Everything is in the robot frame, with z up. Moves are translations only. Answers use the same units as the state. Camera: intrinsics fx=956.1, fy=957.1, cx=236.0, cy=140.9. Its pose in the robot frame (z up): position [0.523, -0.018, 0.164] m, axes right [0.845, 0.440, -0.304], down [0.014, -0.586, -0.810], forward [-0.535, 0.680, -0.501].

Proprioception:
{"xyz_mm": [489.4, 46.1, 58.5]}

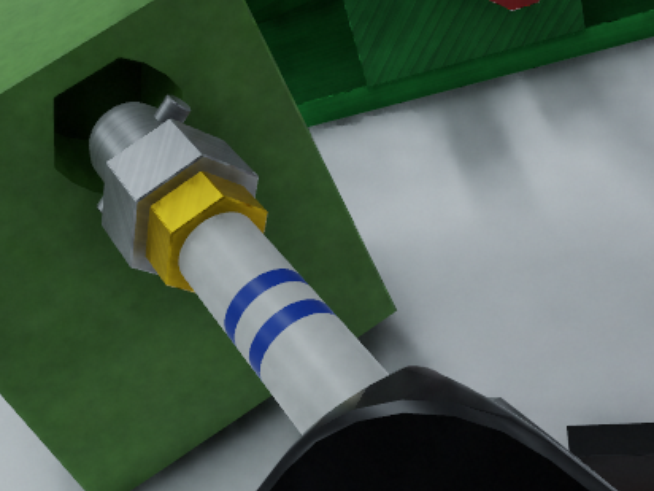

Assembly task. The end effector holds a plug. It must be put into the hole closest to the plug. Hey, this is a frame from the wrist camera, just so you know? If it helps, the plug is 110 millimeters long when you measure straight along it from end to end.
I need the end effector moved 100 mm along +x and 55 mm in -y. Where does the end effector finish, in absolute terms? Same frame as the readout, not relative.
[589.4, -8.9, 58.5]
